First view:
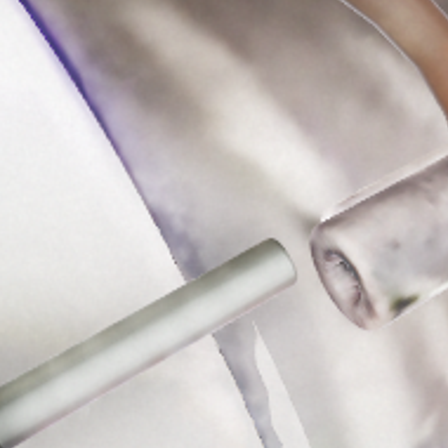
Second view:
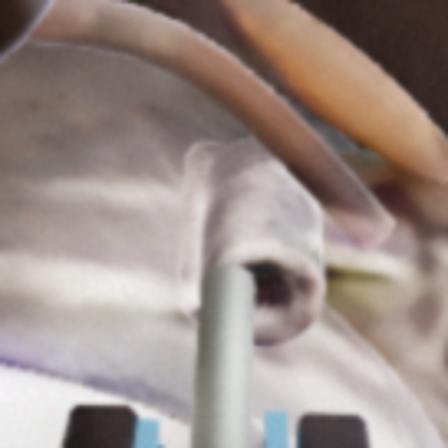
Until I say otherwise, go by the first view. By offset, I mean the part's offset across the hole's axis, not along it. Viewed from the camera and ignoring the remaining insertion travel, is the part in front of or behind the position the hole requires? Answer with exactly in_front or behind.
in_front

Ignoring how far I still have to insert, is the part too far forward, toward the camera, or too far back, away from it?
It's too far forward.

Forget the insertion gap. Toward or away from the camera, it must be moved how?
Away from the camera

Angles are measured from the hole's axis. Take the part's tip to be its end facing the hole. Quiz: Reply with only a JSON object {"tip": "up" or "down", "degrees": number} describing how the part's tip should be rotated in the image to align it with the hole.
{"tip": "down", "degrees": 2}

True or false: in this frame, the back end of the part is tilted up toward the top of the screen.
False

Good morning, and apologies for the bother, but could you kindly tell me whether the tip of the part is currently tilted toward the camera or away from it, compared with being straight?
Toward

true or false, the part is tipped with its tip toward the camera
true

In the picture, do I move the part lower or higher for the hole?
Move it lower in the picture.
